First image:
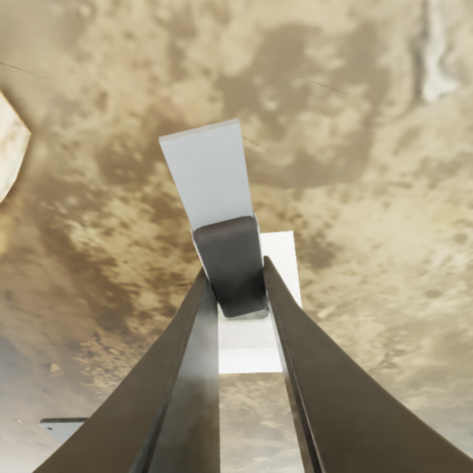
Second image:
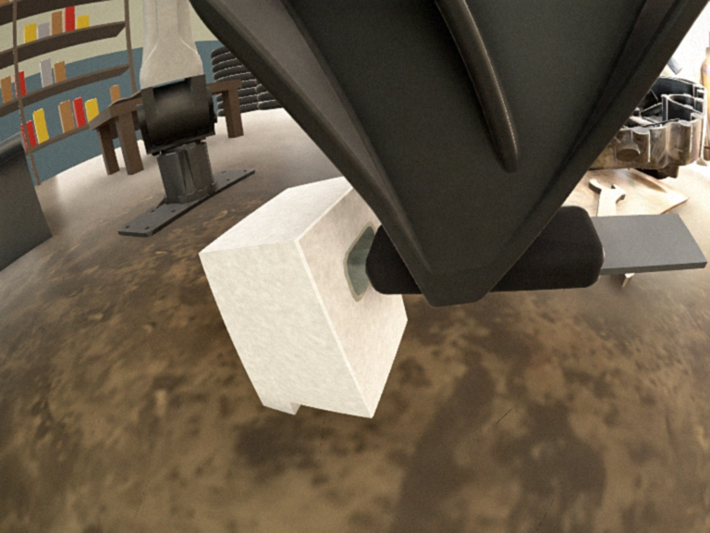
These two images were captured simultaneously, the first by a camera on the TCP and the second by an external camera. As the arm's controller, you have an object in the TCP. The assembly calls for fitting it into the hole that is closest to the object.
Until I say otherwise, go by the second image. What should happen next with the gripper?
Twist the object 12 deg clockwise, as seen from its tail end. Then push it straight in.
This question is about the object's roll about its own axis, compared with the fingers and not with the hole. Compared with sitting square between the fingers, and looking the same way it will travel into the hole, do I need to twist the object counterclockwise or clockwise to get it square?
clockwise
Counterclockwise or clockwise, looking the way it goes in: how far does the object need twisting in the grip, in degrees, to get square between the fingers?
clockwise, 7 degrees
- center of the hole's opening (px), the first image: (245, 306)
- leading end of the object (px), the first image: (244, 304)
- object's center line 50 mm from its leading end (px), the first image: (225, 231)
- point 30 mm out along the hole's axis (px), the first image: (235, 269)
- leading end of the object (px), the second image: (374, 256)
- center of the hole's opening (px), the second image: (365, 258)
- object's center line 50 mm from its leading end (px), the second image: (572, 244)
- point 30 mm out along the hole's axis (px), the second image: (479, 251)
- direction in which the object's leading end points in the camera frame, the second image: [-0.90, 0.05, 0.44]
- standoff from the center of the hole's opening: 2.9 mm
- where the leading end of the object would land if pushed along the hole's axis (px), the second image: (364, 257)
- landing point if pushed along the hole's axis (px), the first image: (245, 308)
